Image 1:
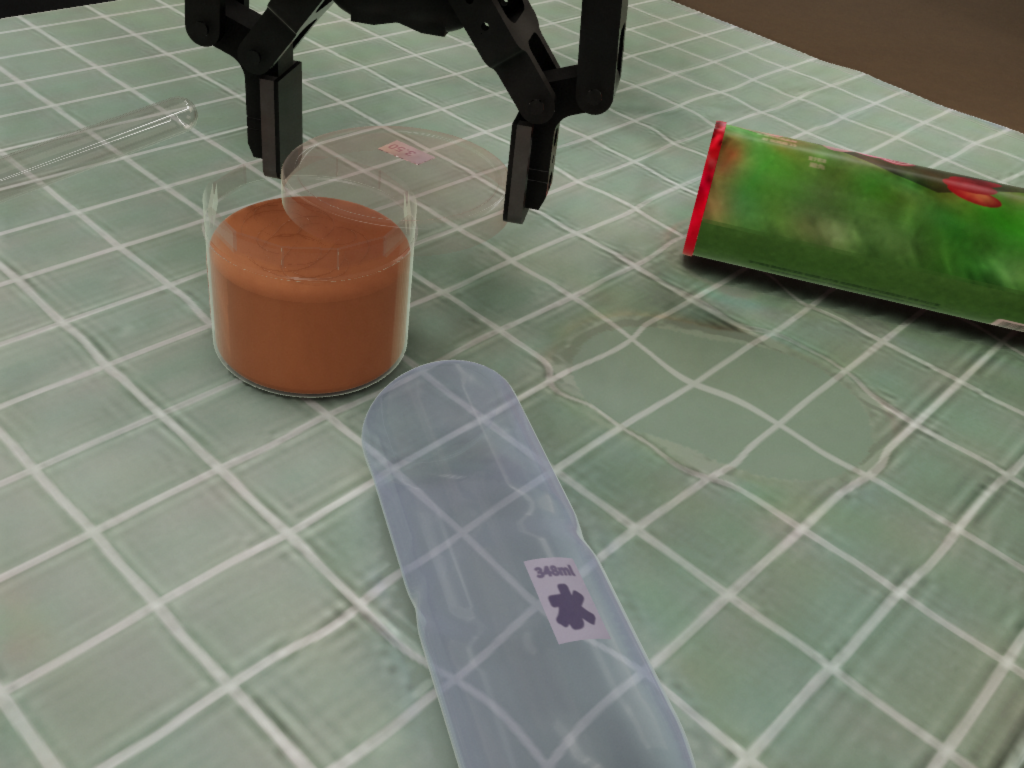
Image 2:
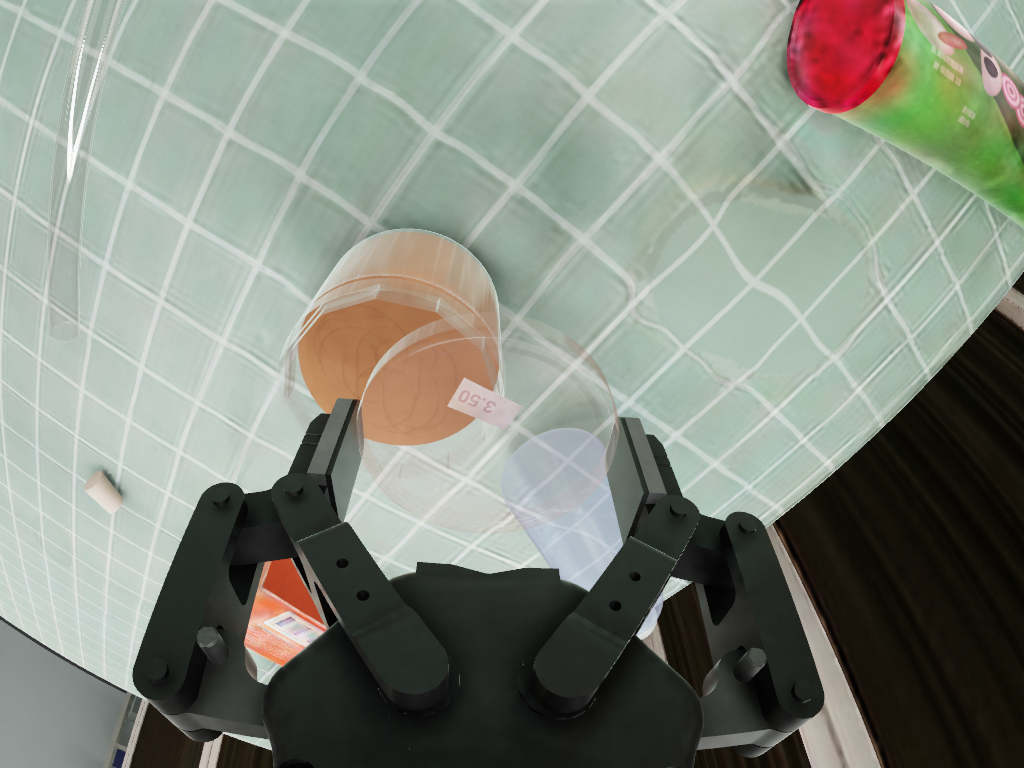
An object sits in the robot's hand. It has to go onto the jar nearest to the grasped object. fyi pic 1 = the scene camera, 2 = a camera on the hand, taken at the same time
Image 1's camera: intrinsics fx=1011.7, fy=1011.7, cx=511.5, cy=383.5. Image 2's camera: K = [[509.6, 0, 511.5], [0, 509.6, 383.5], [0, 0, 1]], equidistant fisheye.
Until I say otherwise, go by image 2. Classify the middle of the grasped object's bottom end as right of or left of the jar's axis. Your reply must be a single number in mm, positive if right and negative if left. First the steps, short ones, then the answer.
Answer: Leading end at (487, 428), jar at (388, 398)
Gap along the axis ≈ 8.9 mm
Pushed straight on, it lands at (487, 411)
Its miss has a component of 100.6 px right
Scale that way ≈ 2.96 px/mm
Offset = 100.6 / 2.96 = 34.0 mm
Answer: 34.0
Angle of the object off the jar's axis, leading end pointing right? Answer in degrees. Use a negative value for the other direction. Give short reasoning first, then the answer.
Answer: Leading end at (487, 428)
10 mm back along its center line: (487, 447)
If it were straight, that would be at (487, 448)
The difference has a component of 0.6 px left
At about 3.21 px/mm, that's 0.6 / 3.21 = 0.2 mm
Its rear end leans asin(0.2 / 10) = 1° that way, so its leading end points right
Answer: 1
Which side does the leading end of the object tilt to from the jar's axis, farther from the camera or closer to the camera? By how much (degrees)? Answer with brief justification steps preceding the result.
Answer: If it were straight, the object would be seen about 39° from end-on
It's seen about 38° from end-on
Its rear end leans 39 - 38 = 1° closer to the camera, so its leading end points farther from the camera
Answer: 1° farther
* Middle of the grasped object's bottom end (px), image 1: (398, 198)
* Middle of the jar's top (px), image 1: (312, 198)
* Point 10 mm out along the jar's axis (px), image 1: (312, 174)
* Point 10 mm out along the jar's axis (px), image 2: (383, 416)
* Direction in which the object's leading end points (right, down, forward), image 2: [-0.03, -0.55, 0.84]
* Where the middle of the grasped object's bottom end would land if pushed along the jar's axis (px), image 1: (396, 220)
